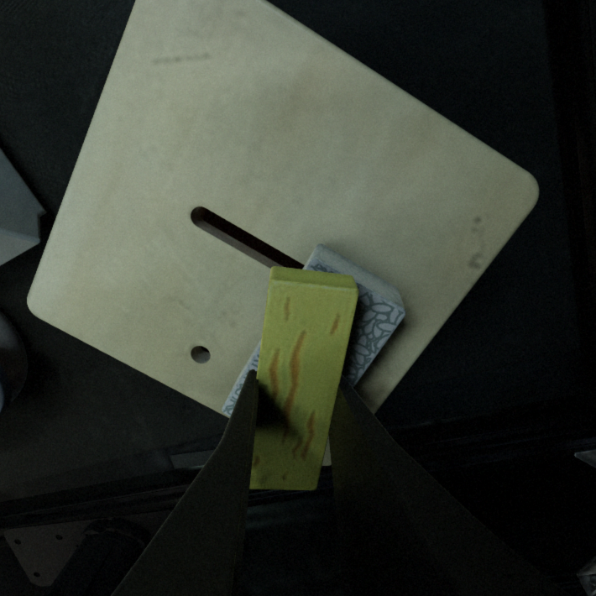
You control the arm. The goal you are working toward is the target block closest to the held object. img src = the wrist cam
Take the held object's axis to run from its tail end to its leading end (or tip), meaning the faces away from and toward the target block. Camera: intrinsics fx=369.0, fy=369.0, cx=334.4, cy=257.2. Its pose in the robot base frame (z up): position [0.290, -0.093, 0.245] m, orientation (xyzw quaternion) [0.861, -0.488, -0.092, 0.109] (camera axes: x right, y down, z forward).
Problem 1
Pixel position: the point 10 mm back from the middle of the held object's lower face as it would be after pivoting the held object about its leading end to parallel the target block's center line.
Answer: [290, 394]
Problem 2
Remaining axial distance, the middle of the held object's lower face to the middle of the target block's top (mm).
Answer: 6.8 mm
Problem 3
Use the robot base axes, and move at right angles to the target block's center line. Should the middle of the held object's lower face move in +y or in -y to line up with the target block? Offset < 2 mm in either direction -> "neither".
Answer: -y
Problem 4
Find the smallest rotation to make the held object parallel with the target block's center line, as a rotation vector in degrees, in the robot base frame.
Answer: [-10, -2, 0]
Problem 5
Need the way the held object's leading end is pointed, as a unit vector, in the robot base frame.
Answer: [-0.04, 0.18, -0.98]
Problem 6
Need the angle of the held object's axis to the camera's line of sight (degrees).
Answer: 37 degrees
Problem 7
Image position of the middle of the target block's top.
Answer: [307, 367]
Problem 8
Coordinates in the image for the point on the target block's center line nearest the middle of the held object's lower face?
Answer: [305, 378]
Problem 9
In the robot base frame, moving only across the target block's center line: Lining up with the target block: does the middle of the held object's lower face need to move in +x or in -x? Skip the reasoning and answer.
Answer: +x
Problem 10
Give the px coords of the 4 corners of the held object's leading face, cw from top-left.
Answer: [270, 264], [354, 275], [314, 464], [245, 461]
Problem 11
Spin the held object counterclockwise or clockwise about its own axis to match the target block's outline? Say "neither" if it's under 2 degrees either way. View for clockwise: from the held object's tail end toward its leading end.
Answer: clockwise
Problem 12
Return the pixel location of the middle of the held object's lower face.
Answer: [295, 375]
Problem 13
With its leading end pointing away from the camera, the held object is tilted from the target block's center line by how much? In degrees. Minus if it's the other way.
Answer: -1
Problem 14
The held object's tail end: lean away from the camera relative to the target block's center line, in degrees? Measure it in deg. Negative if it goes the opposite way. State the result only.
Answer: 1
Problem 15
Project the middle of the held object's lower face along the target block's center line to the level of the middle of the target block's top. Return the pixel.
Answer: [298, 364]
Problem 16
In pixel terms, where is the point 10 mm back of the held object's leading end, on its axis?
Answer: [295, 396]
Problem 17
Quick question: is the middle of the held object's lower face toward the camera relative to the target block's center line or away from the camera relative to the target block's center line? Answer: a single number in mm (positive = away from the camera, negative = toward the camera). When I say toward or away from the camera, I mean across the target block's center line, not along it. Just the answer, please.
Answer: -0.2
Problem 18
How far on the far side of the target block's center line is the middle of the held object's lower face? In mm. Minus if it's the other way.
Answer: -0.2
